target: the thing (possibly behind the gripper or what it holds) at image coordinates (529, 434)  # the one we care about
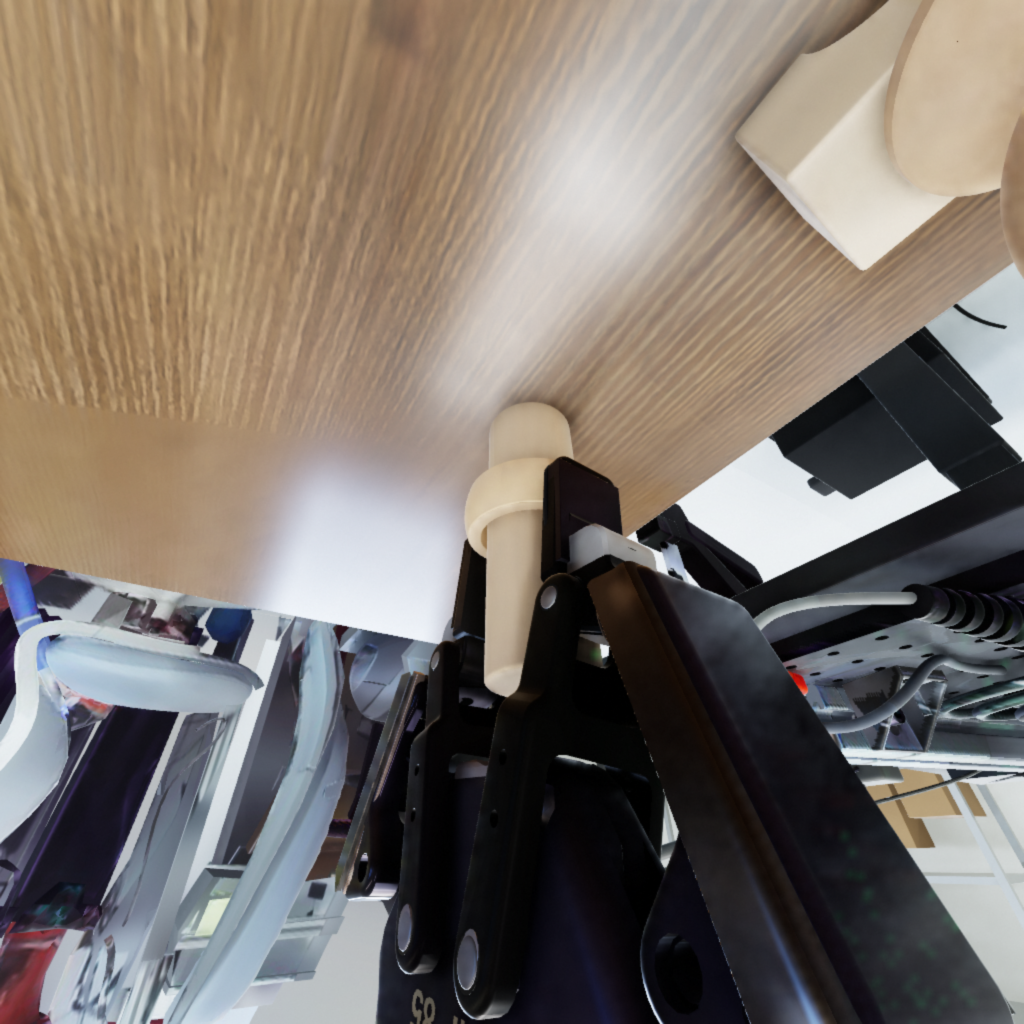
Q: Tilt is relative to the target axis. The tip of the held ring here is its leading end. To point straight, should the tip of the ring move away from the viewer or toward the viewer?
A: away
